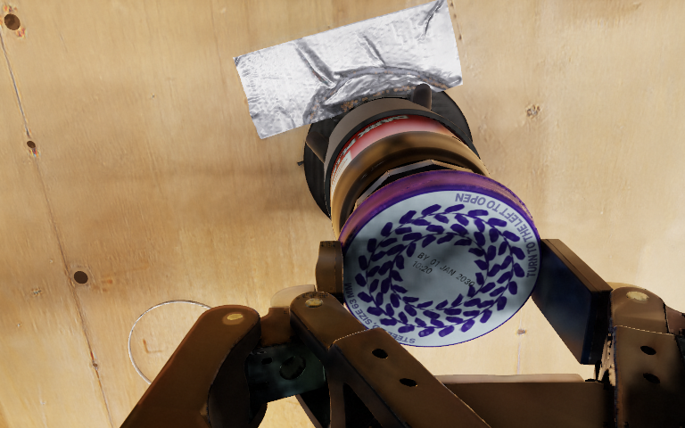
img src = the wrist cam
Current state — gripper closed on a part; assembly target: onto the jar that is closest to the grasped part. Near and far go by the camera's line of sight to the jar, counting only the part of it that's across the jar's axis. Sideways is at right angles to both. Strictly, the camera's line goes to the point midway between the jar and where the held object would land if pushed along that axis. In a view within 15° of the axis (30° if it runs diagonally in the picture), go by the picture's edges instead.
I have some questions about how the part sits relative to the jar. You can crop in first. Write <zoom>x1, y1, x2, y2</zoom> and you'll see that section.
<zoom>230, 40, 590, 400</zoom>
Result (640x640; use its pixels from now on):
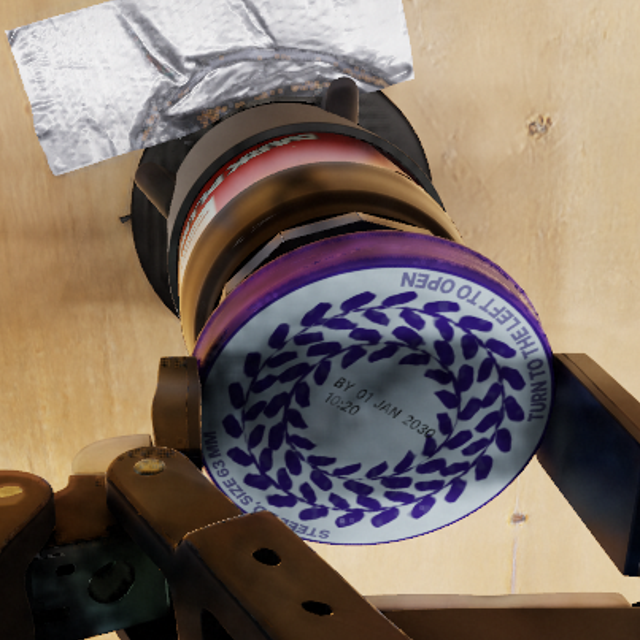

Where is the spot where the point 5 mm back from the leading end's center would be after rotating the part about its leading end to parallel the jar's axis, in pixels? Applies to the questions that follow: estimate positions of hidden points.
x=369, y=399

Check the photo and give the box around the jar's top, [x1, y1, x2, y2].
[207, 222, 500, 491]

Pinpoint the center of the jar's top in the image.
x=354, y=364

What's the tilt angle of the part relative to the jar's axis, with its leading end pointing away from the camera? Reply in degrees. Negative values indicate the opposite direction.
-12

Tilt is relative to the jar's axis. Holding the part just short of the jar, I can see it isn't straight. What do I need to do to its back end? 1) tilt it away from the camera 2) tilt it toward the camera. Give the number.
2

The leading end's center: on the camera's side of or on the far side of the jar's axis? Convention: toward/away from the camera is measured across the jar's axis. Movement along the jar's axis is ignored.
Camera's side

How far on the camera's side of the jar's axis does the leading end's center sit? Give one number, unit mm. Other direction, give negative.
2

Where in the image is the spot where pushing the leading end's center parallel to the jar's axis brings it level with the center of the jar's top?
x=349, y=354

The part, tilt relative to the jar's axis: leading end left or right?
Right

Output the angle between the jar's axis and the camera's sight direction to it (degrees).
25 deg

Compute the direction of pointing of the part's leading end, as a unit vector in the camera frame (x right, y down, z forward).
[-0.02, -0.53, 0.85]

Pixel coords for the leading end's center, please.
x=364, y=388
